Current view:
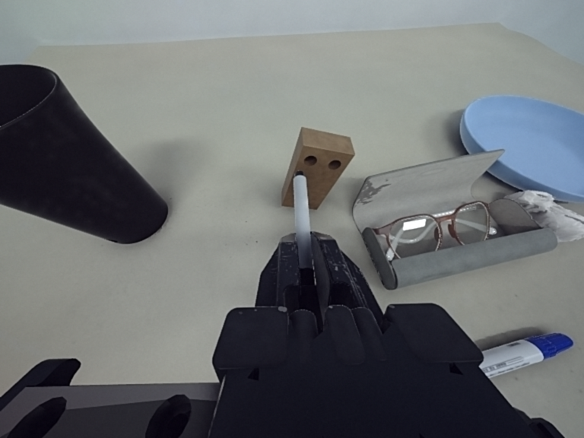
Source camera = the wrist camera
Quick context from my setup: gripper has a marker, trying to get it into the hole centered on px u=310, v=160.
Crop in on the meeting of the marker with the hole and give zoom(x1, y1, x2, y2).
zoom(250, 130, 350, 230)
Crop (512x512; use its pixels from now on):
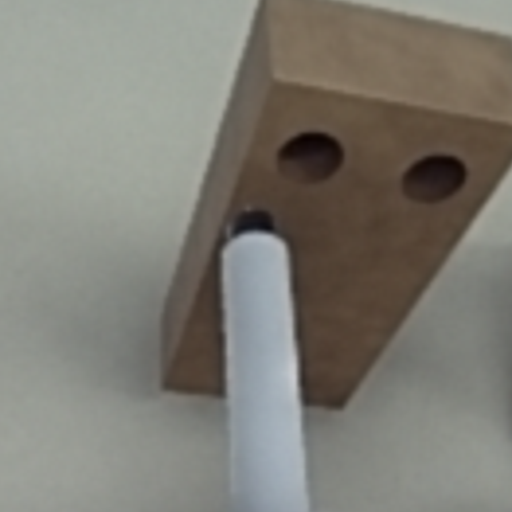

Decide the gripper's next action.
Move the marker 9.4 mm right and 2.1 mm toward the camera. Then slide it straight in.
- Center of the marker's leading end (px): [252, 224]
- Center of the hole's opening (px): [309, 158]
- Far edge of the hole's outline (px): [311, 183]
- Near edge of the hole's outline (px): [308, 132]
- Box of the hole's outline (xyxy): [276, 132, 343, 184]
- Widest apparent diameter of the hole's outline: 68 px
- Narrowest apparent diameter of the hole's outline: 51 px
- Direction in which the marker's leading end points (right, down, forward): [-0.03, -0.88, 0.48]
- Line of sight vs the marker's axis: 47°

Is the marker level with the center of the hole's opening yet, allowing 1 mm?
No
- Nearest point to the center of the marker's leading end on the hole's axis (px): [315, 206]
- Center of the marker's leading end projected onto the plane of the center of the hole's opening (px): [249, 177]
